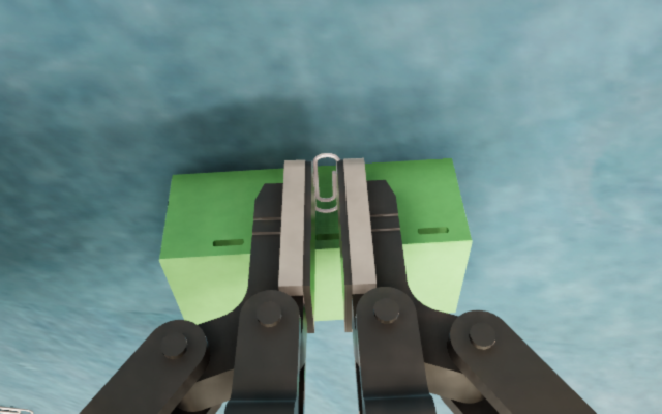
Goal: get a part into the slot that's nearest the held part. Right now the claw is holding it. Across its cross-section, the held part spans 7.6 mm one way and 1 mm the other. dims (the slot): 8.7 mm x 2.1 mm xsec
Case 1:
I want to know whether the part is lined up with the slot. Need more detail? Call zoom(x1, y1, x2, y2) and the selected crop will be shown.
zoom(280, 100, 430, 250)
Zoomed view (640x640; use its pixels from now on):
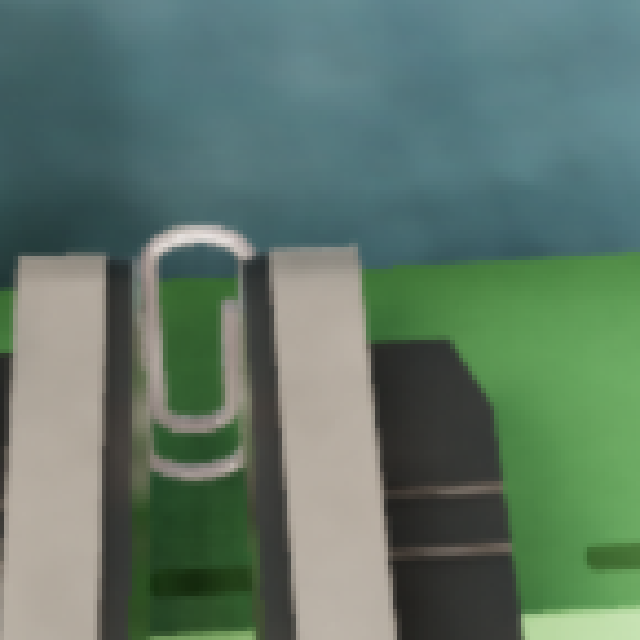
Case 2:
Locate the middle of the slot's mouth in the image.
[215, 581]
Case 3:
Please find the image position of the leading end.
[198, 475]
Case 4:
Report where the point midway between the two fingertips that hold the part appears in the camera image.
[193, 442]
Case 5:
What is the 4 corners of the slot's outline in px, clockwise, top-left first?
[148, 572], [281, 564], [283, 590], [149, 598]
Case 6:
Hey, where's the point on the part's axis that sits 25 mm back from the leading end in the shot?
[188, 267]
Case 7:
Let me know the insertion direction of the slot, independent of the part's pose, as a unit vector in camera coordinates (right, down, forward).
[0.03, 0.64, 0.77]
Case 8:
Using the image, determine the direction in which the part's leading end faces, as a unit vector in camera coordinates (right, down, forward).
[0.02, 0.48, 0.88]
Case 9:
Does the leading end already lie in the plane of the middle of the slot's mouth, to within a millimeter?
No
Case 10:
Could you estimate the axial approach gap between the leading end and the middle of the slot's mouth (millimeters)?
5 mm
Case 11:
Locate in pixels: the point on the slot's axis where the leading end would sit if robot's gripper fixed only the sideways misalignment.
[213, 535]
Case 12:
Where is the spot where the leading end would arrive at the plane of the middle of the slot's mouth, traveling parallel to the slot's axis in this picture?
[201, 521]
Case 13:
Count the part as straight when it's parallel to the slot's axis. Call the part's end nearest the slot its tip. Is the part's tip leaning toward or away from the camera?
It's leaning away from the camera.
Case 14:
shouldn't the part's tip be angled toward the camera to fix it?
yes
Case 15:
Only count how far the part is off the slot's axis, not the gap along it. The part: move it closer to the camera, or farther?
Closer
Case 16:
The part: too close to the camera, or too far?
Too far
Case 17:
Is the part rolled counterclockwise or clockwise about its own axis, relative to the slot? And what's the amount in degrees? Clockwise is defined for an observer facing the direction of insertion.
Clockwise, 1 deg
